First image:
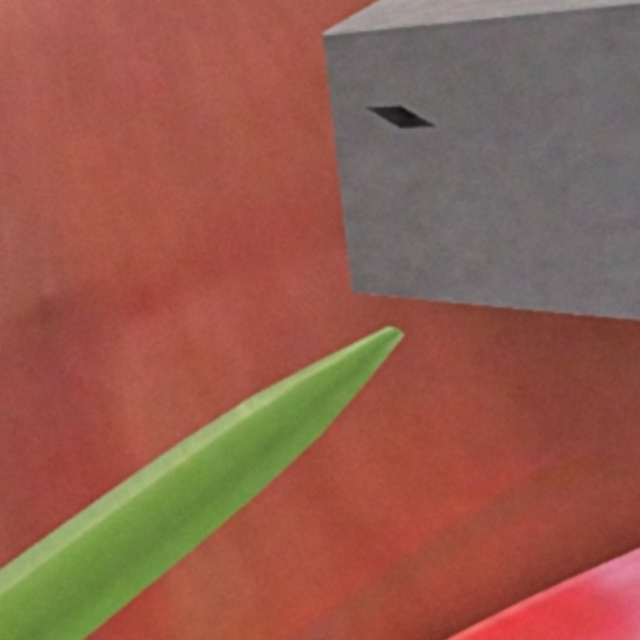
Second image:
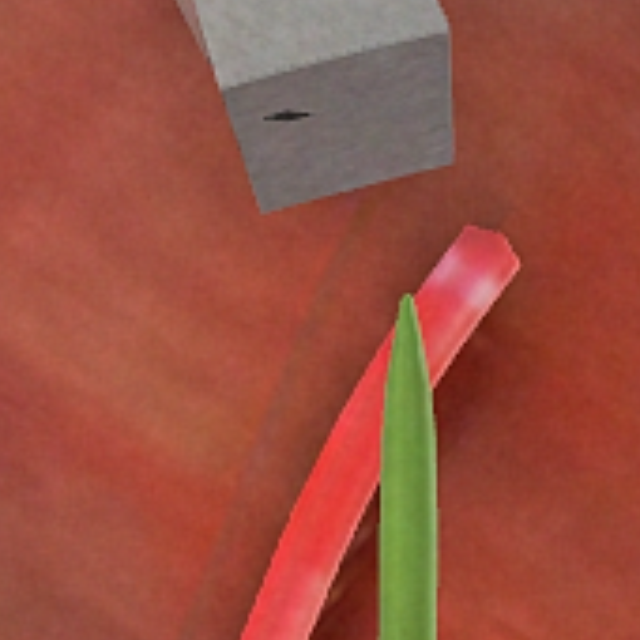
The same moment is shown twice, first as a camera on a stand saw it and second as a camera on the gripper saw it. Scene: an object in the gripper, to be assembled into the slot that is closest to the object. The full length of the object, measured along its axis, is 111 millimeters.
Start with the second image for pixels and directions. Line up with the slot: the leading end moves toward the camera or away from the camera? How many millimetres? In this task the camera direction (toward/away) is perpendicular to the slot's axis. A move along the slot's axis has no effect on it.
toward, 9 mm
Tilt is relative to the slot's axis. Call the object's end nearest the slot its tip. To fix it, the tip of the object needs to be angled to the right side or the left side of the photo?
It needs to be angled to the left side.
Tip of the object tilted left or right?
Right
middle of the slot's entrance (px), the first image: (400, 117)
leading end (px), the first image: (398, 328)
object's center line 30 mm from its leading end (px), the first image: (75, 576)
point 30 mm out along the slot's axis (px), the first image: (262, 244)
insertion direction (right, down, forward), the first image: [0.56, -0.44, 0.71]
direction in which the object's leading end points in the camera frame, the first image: [0.75, -0.41, 0.52]
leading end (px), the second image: (407, 294)
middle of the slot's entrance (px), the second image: (288, 116)
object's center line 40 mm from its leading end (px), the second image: (408, 614)
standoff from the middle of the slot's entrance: 26 mm
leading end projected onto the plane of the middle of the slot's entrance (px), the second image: (353, 138)
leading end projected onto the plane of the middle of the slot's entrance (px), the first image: (487, 197)
